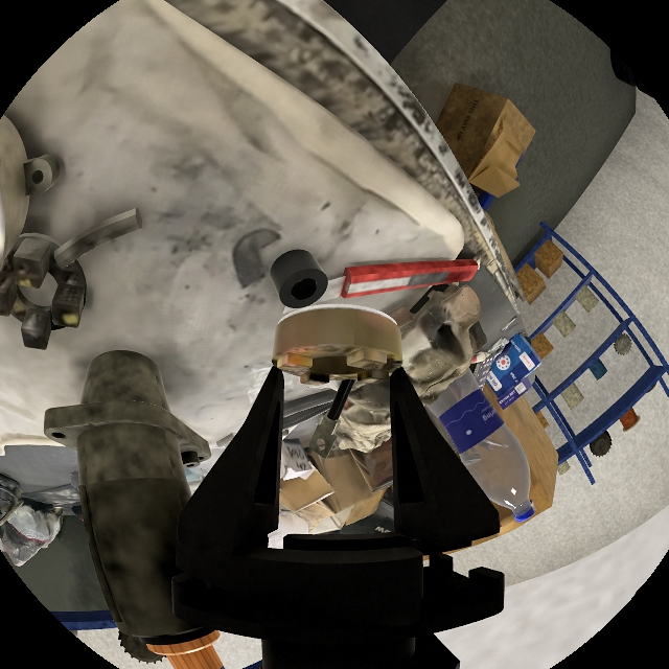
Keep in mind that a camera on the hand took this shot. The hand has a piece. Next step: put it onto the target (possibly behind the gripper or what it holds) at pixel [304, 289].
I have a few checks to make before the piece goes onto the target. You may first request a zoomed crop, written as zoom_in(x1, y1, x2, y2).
zoom_in(110, 230, 450, 570)
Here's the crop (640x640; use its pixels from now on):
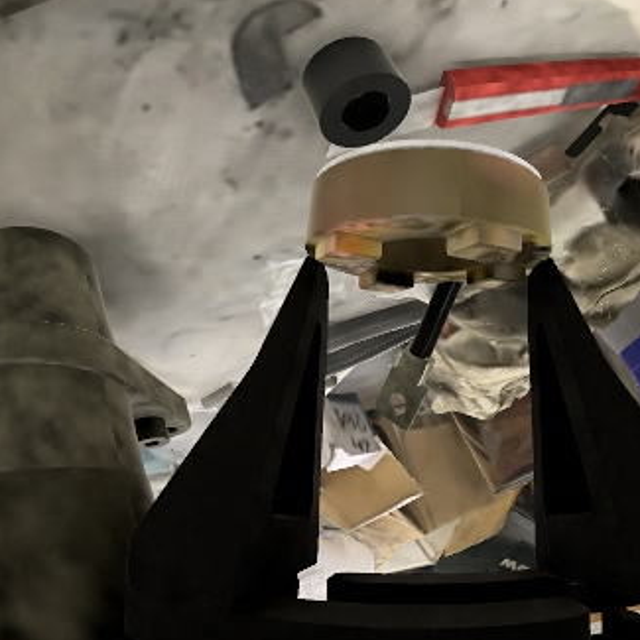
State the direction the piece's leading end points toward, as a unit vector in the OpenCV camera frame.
[0.01, -0.93, 0.38]
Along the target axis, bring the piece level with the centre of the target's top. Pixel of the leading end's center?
(379, 106)
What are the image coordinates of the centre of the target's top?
(366, 112)
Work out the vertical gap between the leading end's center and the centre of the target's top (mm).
31 mm
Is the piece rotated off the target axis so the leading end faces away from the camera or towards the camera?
Towards
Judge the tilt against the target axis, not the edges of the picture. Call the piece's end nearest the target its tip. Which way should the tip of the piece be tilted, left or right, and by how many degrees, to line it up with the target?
Left, 28 degrees
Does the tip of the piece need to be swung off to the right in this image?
No.
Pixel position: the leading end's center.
(429, 193)
